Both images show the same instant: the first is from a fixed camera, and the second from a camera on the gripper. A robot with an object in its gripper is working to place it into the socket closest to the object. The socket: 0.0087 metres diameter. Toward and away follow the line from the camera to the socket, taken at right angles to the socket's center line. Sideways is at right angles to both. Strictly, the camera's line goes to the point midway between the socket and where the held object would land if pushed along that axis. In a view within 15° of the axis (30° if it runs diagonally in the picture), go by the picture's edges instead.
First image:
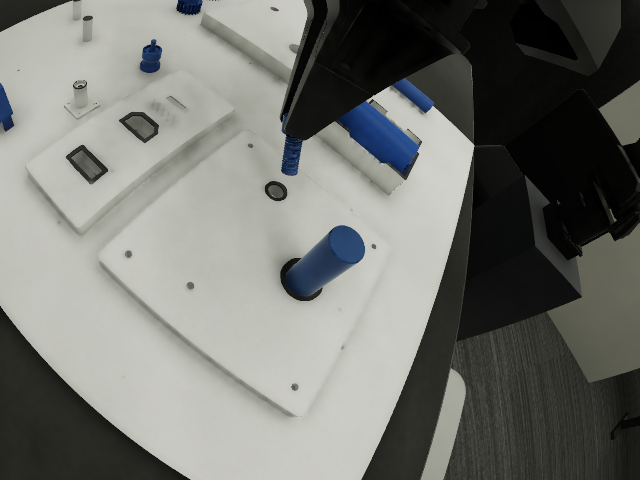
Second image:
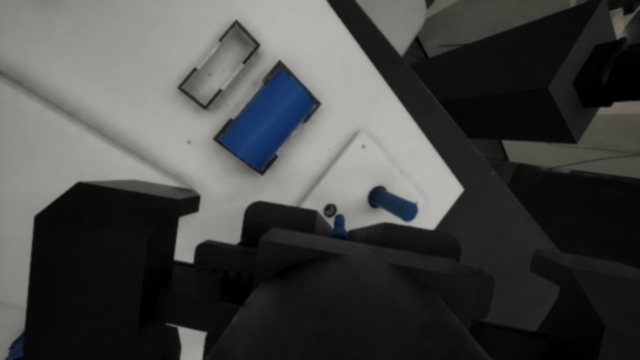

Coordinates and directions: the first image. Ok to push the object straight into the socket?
No. Swing the object's tail end 22 deg to the right and 19 deg toward the viewer, pivoting on its leading end. Then push it straight in.
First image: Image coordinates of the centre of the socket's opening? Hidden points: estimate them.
(276, 190)
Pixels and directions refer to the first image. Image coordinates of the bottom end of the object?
(289, 172)
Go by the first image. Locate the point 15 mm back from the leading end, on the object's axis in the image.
(293, 143)
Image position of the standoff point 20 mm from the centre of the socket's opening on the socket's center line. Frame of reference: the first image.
(290, 168)
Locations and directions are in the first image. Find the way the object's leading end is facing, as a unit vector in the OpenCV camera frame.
[-0.18, 0.79, 0.59]
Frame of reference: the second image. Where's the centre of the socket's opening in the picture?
(330, 210)
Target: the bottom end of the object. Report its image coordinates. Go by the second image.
(339, 218)
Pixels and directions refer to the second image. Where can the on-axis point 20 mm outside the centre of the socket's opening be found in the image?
(340, 219)
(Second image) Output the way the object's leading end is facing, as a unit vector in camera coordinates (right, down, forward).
[0.12, -0.38, 0.92]
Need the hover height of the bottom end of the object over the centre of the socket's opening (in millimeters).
17.7 mm
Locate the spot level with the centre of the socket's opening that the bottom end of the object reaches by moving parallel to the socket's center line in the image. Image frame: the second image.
(330, 210)
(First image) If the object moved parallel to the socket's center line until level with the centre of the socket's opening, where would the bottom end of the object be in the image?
(276, 192)
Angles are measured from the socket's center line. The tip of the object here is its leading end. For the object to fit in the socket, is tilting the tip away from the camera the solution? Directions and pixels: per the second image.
No
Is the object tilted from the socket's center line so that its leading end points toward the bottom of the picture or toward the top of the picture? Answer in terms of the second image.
Up
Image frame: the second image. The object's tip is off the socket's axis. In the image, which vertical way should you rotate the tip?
Down
